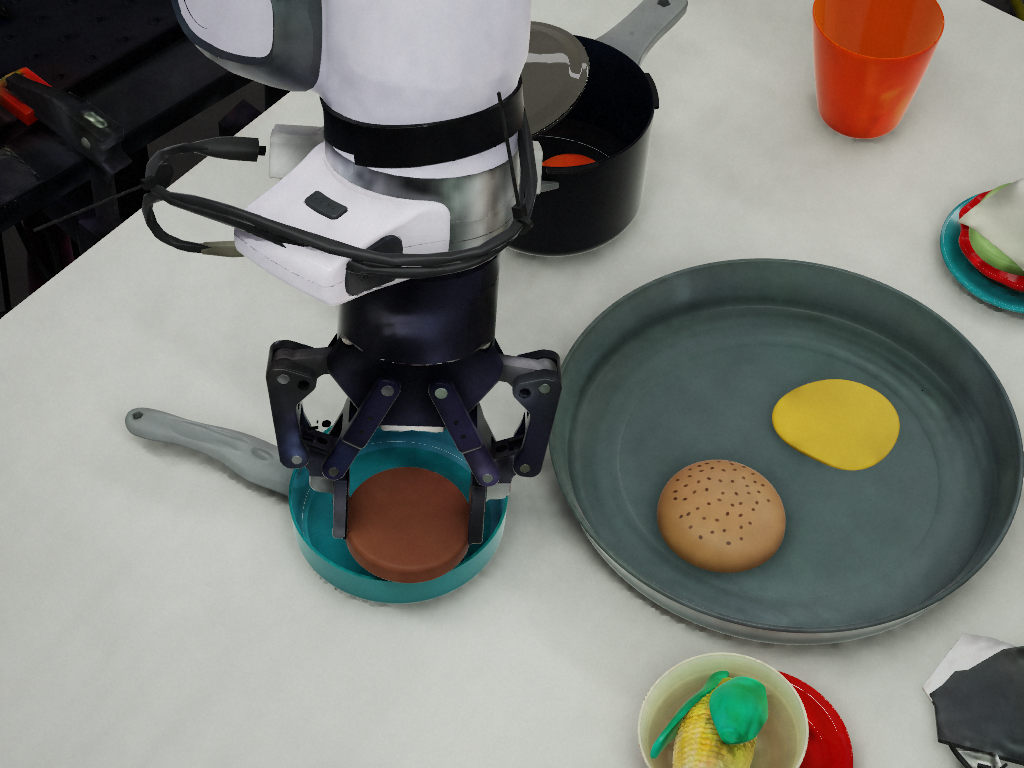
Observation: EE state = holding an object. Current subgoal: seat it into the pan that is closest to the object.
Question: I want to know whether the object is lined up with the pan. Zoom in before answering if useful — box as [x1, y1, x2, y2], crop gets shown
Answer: [40, 228, 580, 768]
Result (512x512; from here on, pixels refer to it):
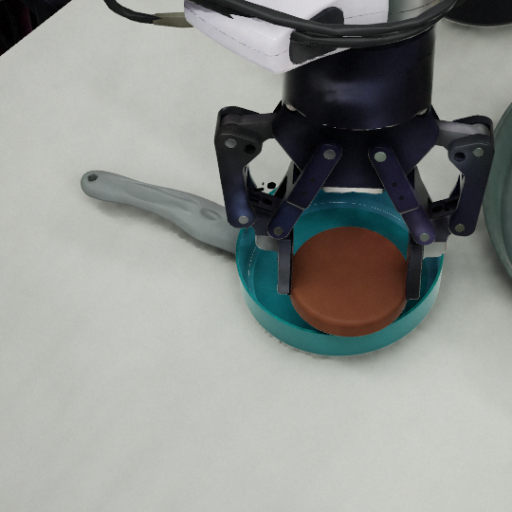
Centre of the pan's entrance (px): [339, 249]
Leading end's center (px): [349, 288]
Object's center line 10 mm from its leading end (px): [349, 277]
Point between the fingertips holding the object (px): [348, 294]
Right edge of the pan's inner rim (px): [441, 247]
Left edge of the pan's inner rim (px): [237, 252]
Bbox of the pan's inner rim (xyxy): [238, 171, 440, 332]
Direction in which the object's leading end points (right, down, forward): [-0.05, 0.64, 0.77]
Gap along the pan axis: 8 mm
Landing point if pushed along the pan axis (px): [349, 297]
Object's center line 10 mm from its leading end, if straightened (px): [349, 277]
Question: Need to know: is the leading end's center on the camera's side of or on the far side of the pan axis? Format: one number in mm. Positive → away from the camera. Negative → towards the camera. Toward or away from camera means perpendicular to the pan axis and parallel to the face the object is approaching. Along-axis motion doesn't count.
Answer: -32
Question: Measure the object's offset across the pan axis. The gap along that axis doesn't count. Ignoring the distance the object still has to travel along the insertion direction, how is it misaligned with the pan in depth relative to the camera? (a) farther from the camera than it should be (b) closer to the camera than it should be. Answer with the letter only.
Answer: b
